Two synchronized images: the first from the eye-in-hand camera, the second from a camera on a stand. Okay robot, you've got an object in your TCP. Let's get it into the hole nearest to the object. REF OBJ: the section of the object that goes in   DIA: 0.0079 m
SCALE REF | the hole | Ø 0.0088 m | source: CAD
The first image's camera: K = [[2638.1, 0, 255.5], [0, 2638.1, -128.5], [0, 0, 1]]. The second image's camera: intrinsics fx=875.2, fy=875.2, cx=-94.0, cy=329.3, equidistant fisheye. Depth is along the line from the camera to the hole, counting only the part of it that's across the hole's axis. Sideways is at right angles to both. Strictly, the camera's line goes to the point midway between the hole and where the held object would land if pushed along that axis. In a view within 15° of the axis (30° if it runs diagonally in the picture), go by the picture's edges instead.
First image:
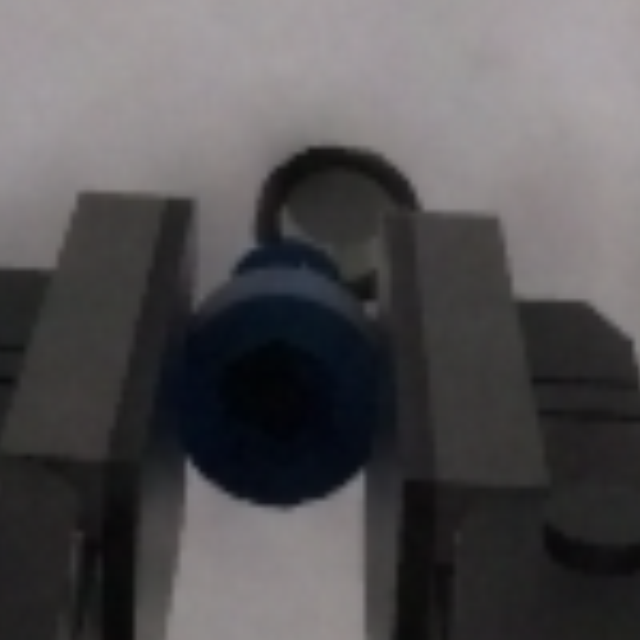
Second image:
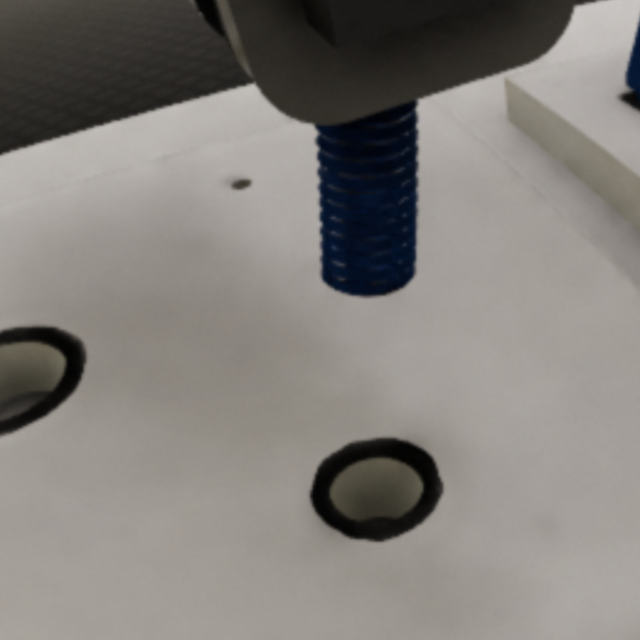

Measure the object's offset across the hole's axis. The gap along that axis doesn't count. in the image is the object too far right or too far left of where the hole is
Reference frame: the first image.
too far left

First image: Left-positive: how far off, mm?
3.3 mm

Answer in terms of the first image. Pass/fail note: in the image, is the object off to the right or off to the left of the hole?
Off to the left

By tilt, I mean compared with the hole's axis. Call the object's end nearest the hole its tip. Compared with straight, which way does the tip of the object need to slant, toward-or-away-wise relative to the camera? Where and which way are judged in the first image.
Toward the camera

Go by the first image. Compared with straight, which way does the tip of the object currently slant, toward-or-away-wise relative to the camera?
Away from the camera

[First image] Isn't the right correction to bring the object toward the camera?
No
